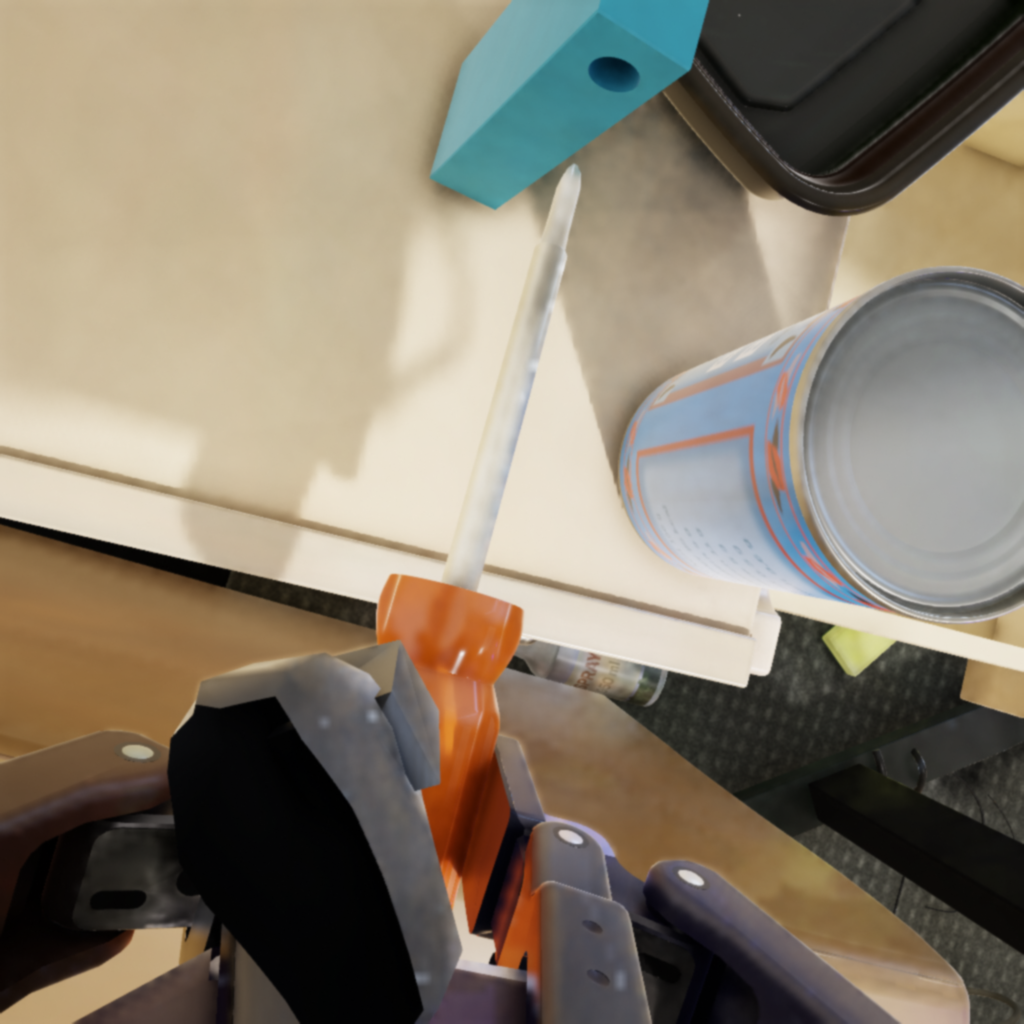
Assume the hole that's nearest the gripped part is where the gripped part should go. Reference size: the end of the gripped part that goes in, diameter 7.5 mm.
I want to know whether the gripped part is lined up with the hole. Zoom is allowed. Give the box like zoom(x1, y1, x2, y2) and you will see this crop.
zoom(370, 10, 730, 370)
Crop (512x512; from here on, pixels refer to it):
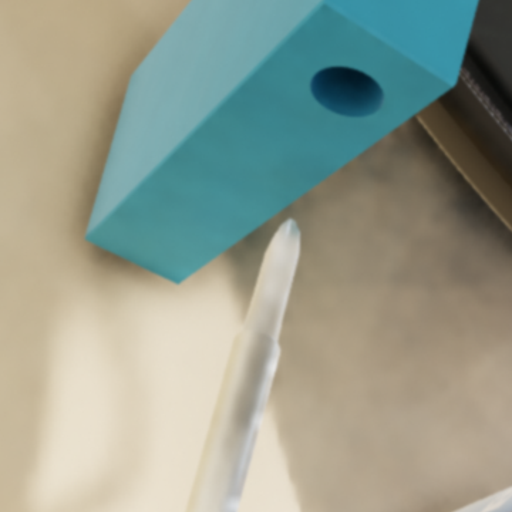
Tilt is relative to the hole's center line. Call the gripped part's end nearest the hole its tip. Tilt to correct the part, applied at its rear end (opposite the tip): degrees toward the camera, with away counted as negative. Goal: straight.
-8°
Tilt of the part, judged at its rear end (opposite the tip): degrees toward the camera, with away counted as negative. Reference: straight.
8°
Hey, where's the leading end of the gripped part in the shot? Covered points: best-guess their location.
[291, 220]
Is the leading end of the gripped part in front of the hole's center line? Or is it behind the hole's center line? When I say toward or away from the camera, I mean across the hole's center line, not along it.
Behind
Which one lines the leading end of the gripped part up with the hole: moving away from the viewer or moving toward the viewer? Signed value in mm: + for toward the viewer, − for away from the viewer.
3
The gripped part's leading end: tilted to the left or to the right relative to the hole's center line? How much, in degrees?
0°
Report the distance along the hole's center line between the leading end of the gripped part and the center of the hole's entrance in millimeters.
21 mm
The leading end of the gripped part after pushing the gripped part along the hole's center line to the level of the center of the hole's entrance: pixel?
[324, 98]
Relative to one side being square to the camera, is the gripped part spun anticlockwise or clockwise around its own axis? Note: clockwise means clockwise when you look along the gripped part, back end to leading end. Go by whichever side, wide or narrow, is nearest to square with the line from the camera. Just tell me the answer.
Clockwise
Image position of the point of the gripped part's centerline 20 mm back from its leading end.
[260, 331]
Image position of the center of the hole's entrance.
[347, 92]
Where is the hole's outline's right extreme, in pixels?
[383, 103]
